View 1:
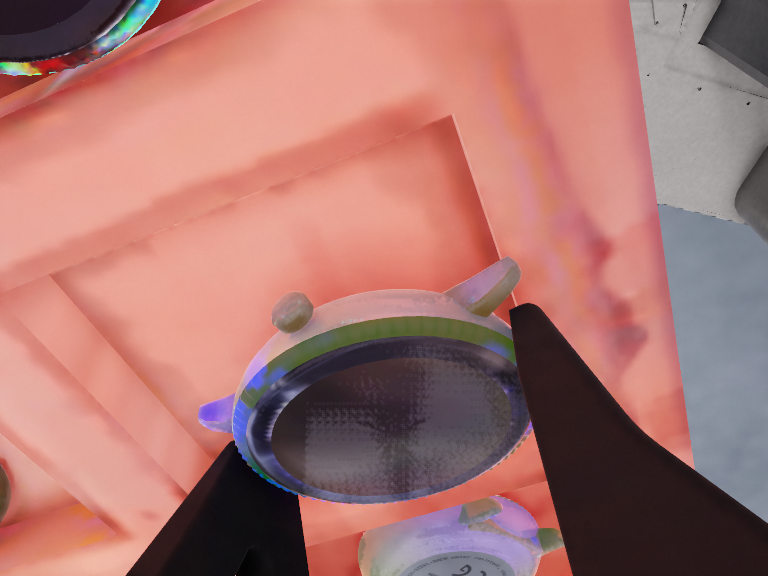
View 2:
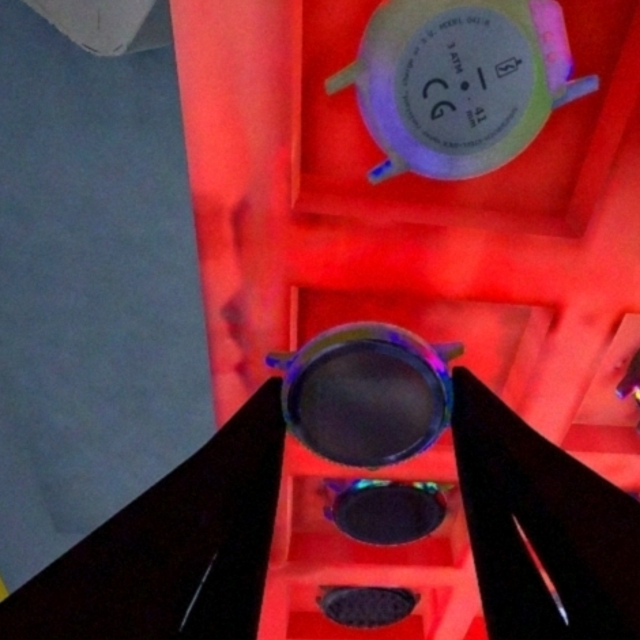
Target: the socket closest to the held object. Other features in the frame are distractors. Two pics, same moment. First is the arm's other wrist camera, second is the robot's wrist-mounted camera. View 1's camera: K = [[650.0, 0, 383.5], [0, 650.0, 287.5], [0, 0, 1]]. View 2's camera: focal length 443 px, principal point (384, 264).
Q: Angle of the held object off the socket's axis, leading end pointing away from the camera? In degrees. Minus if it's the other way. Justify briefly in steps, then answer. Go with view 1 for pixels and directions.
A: If it were straight, the held object would be seen about 44° from end-on
It's seen about 52° from end-on
Its tail end leans 52 - 44 = 8° further from the camera, so its leading end points nearer to the camera
Final answer: -8

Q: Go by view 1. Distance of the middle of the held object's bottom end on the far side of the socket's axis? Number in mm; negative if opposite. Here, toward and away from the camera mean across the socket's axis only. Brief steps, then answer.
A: View 1: leading end at (383, 371), socket at (300, 354)
View 2: leading end at (368, 380), socket at (409, 377)
Let g be the gap along the axis, d the offset away from view 1's camera, and s the offset to the right in view 1
s ≈ 12.5 mm
In view 1 it looks 1.8 mm out along the axis: 0.68 g + 0.73 d - 0.07 s = 1.8
In view 2 it looks -0.1 mm out along the axis: 0.71 g - 0.57 d - 0.41 s = -0.1
Solving: g = 5.7 mm, d = -1.7 mm
Final answer: -1.7

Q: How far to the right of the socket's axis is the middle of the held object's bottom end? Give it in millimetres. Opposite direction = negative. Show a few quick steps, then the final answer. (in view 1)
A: Leading end at (383, 371), socket at (300, 354)
Gap along the axis ≈ 5.6 mm
Pushed straight in, it lands at (381, 345)
Its miss has a component of 80.5 px to the right
Scale that way ≈ 6.47 px/mm
Offset = 80.5 / 6.47 = 12.4 mm
Final answer: 12.4
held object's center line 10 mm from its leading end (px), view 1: (392, 428)
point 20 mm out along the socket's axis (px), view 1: (294, 459)
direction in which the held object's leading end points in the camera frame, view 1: [-0.12, -0.69, 0.71]
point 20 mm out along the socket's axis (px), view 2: (415, 437)
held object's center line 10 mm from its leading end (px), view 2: (367, 405)
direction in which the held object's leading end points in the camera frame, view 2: [-0.02, -0.38, 0.92]
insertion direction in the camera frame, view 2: [-0.02, -0.51, 0.86]
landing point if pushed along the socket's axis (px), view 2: (368, 365)
